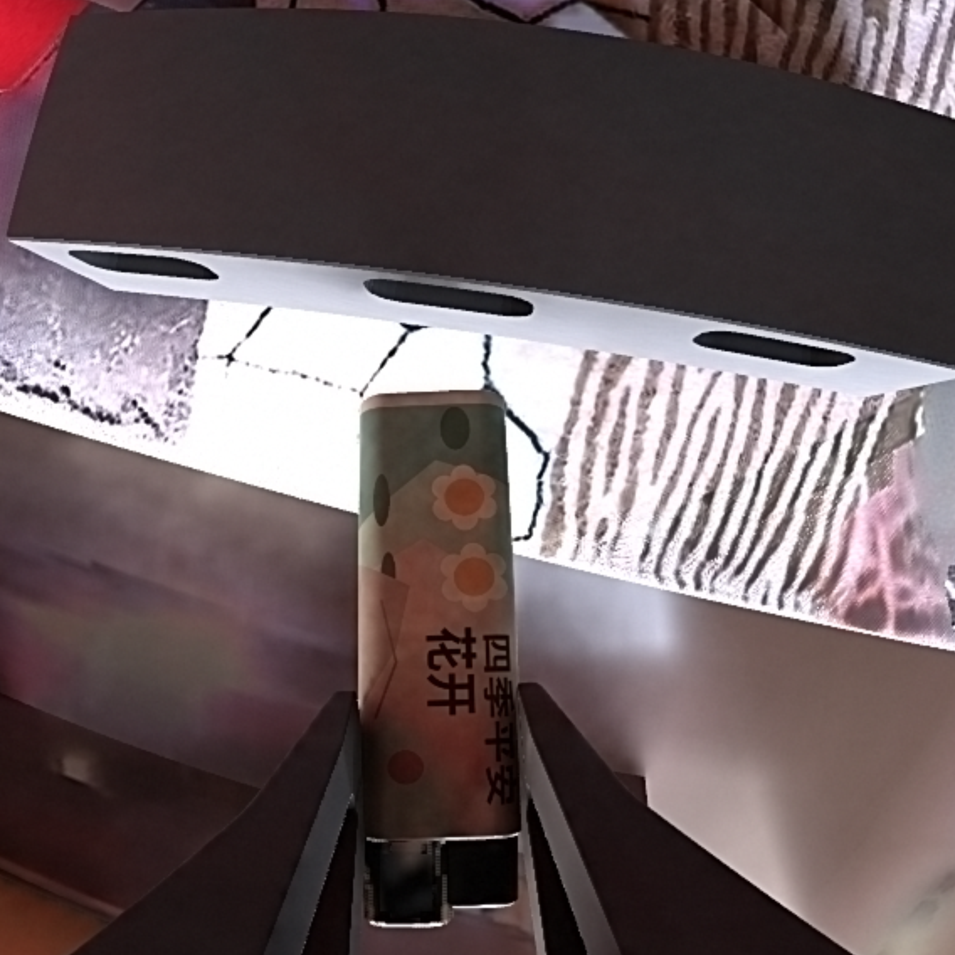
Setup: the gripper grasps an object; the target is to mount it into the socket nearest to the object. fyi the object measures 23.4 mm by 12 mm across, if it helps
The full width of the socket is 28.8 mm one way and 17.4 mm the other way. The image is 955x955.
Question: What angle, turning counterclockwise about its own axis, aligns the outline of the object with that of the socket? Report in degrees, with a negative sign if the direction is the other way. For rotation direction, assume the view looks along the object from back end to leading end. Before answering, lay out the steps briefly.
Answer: Across its leading end, its midline runs from (361, 406) to (503, 401)
Matched to the socket, that would run from (361, 407) to (503, 401)
So it's rolled about 1° clockwise
Answer: 1
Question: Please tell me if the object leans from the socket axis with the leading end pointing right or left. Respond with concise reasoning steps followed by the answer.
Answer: Leading end at (432, 404)
50 mm back along its center line: (439, 718)
If it were straight, that would be at (386, 699)
The difference has a component of 51.2 px right
At about 6.36 px/mm, that's 51.2 / 6.36 = 8.1 mm
Its back end leans asin(8.1 / 50) = 9° that way, so its leading end points left
Answer: left
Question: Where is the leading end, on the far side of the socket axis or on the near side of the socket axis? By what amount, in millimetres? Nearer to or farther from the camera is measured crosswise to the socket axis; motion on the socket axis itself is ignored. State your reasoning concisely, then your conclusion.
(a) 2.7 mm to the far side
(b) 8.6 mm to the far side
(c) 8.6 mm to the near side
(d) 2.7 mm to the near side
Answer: Leading end at (432, 404), socket at (448, 298)
Gap along the axis ≈ 18.4 mm
Pushed straight in, it lands at (448, 295)
Its miss has a component of 3.3 px to the near side
Scale that way ≈ 1.24 px/mm
Offset = 3.3 / 1.24 = 2.7 mm
Answer: d
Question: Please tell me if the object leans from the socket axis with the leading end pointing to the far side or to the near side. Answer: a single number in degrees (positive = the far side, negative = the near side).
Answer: 20
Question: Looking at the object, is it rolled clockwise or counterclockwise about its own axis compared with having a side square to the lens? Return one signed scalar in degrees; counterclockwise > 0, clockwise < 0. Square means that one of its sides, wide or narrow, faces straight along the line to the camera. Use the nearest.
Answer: 2
